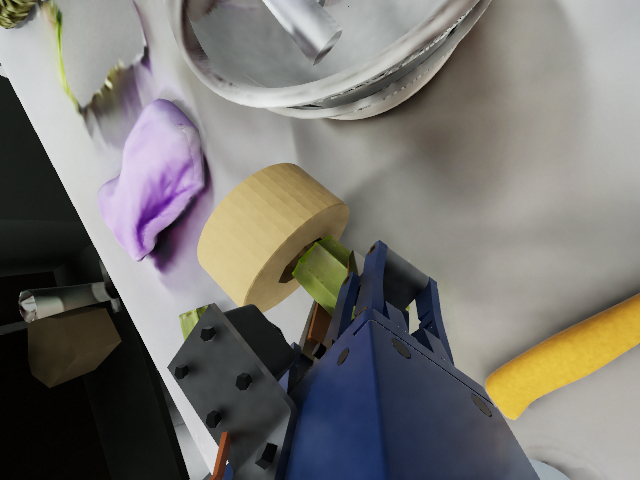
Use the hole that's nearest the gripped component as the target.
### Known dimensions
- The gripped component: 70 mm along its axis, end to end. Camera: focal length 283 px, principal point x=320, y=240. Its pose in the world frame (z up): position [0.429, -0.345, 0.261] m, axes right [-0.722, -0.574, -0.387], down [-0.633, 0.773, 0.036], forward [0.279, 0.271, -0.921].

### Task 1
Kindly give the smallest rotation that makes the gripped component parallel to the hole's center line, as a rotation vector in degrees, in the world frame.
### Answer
[0, -3, 0]
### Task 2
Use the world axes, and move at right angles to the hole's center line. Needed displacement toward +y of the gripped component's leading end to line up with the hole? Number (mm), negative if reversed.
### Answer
6
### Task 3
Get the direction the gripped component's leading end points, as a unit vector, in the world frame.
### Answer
[1.00, -0.01, -0.05]
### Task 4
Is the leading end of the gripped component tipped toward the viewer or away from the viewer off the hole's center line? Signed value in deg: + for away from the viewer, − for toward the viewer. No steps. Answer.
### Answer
3
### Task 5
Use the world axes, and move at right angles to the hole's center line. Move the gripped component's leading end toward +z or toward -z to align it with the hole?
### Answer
+z
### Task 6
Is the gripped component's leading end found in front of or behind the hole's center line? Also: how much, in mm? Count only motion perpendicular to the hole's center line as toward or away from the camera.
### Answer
Can't tell exactly from this view: probably between 0 mm and 11 mm behind. I'd look again from closer, or from another side.
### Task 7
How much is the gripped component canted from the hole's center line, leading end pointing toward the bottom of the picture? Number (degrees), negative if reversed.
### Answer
-1
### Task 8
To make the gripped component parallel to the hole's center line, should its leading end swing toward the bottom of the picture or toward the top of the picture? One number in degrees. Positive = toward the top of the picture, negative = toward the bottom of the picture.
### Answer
-1
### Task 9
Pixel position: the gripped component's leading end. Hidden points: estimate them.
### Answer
x=312, y=256
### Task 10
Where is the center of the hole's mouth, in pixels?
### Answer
x=301, y=262
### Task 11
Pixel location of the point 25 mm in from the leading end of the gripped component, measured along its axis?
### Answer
x=337, y=280
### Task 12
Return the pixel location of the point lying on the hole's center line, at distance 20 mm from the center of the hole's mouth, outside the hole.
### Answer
x=322, y=281
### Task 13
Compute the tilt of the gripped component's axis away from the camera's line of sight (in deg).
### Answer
72°
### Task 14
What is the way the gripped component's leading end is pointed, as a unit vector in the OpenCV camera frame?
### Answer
[-0.70, -0.64, 0.32]
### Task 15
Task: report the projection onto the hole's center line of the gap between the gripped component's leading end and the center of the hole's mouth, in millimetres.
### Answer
2 mm
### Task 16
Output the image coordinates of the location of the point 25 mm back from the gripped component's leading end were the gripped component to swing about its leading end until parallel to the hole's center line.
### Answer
x=338, y=280
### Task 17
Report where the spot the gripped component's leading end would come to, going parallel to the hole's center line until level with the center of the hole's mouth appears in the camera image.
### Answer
x=310, y=254
